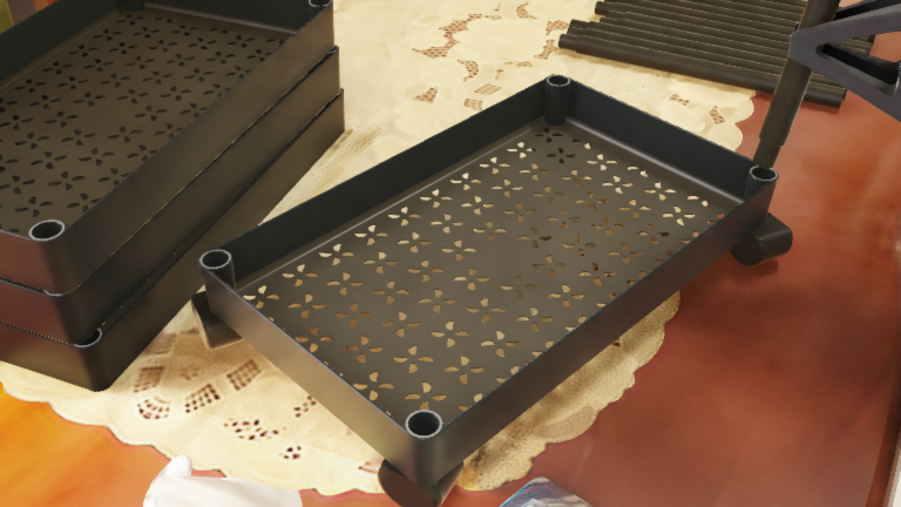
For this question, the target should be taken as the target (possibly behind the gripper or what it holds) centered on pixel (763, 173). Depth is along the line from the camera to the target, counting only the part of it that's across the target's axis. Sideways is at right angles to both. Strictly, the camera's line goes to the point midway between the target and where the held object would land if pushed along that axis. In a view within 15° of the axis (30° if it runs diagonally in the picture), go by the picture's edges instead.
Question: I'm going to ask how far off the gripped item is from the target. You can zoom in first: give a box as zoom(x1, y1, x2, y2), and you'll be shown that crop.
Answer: zoom(710, 90, 830, 210)
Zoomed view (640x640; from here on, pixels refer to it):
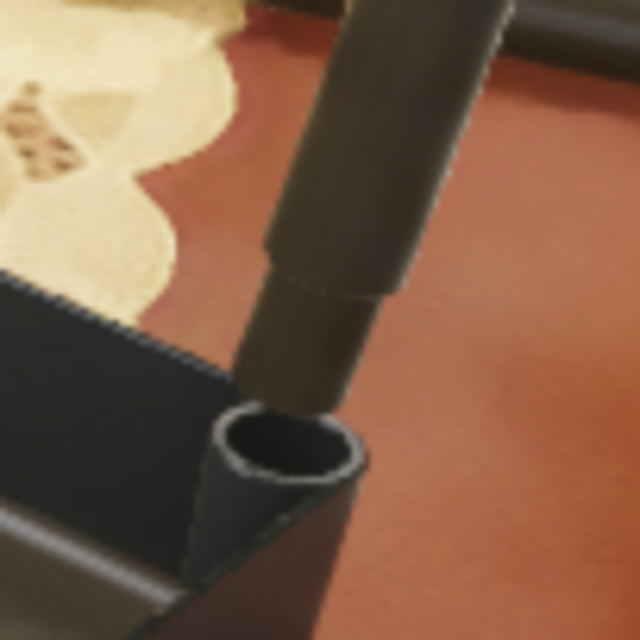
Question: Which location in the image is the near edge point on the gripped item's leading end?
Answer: [279, 415]
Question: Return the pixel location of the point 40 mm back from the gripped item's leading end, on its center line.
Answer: [398, 87]
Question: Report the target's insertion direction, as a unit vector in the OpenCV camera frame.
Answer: [0.00, 0.78, 0.62]
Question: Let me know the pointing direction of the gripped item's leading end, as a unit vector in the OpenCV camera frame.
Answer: [-0.12, 0.79, 0.60]
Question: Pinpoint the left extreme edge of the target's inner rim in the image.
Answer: [227, 430]
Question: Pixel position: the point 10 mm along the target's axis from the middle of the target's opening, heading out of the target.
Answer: [305, 372]
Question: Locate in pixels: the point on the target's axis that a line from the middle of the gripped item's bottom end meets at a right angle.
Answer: [302, 383]
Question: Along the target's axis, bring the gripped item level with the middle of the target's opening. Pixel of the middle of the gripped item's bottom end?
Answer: [271, 448]
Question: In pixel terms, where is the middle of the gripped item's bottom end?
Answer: [286, 388]
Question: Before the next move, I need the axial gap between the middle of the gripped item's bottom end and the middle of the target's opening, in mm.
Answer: 8.4 mm
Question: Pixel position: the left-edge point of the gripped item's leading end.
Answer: [228, 371]
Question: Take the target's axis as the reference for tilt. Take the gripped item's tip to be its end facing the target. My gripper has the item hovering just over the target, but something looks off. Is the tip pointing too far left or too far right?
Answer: Too far left.
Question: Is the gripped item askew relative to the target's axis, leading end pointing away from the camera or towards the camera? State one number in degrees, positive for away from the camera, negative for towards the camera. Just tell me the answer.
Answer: -4
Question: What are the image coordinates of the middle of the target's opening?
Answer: [287, 443]
